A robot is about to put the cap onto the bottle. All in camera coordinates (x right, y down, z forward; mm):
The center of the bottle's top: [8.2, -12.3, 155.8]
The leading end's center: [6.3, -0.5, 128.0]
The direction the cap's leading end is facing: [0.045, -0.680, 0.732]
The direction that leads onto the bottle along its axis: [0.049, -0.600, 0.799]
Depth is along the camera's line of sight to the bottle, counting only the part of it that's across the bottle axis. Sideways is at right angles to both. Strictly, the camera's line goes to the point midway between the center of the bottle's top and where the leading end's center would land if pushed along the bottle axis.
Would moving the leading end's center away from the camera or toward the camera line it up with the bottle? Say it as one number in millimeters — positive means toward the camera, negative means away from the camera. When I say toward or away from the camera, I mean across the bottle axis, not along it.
-7
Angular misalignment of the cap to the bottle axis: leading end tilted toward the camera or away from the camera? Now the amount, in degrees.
Toward, 6°
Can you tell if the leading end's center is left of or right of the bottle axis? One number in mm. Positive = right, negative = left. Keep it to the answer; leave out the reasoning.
0
